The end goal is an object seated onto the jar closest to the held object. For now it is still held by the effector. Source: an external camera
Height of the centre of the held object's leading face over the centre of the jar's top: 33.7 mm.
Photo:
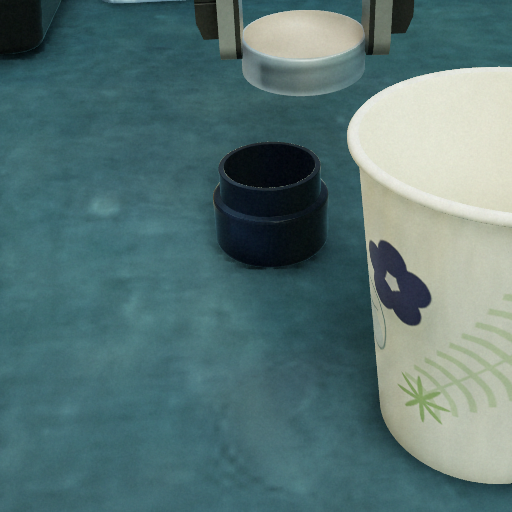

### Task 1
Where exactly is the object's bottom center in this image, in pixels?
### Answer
[303, 68]

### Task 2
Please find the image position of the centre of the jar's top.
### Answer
[269, 164]

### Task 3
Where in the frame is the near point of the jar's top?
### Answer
[268, 190]

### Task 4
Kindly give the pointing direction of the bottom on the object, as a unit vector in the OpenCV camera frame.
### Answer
[0.05, 0.78, 0.63]

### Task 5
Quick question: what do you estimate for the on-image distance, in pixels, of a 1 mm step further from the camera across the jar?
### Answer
1.4

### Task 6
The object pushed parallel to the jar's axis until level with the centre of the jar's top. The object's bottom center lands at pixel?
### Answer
[304, 159]

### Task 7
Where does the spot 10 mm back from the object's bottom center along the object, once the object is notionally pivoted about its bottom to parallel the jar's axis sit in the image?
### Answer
[302, 38]

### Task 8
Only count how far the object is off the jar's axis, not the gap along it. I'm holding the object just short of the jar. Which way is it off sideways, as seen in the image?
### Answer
Right.

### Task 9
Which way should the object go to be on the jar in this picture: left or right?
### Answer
left

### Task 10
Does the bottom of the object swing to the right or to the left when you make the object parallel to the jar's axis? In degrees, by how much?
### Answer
0°

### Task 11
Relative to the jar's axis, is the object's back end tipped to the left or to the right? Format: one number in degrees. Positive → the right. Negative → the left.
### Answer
0

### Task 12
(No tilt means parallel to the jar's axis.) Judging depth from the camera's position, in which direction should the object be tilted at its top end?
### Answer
Away from the camera's position

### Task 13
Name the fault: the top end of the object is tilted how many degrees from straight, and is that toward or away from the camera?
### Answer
4 degrees toward the camera

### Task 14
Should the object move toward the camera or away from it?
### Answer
toward
